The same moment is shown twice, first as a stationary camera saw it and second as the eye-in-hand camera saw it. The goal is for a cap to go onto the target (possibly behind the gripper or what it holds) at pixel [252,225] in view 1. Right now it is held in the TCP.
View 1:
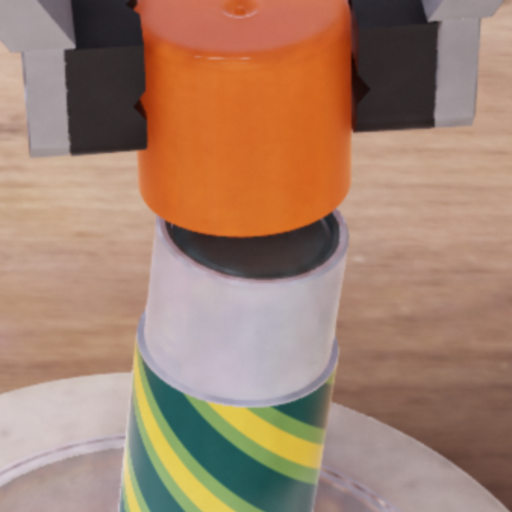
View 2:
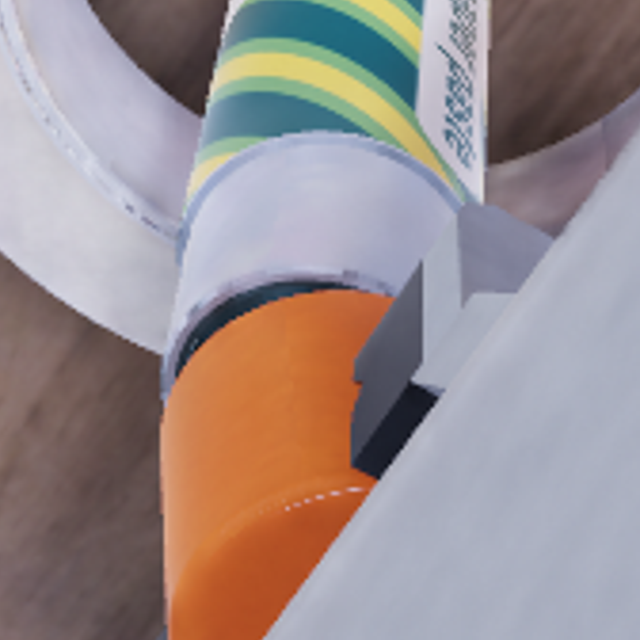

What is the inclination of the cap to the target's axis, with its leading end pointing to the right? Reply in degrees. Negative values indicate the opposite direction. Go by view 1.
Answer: 8
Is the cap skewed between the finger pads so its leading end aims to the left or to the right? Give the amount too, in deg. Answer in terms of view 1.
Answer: 0°
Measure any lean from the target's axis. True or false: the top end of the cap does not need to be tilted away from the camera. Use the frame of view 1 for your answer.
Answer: True
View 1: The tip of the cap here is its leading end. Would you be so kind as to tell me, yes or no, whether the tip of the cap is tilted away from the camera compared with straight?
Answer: No
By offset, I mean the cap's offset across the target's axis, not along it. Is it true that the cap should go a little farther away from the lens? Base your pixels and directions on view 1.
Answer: No
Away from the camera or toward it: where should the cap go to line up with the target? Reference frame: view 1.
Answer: Toward it
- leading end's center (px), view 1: x=244, y=180
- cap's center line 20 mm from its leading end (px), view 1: x=240, y=38
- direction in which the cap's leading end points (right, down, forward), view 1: [0.06, 0.83, 0.56]
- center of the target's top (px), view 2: x=312, y=394
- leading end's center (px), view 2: x=332, y=434
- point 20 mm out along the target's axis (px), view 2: x=291, y=558
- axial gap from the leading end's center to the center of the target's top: 5.8 mm
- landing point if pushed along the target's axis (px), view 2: x=337, y=389
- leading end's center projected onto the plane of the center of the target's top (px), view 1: x=239, y=217
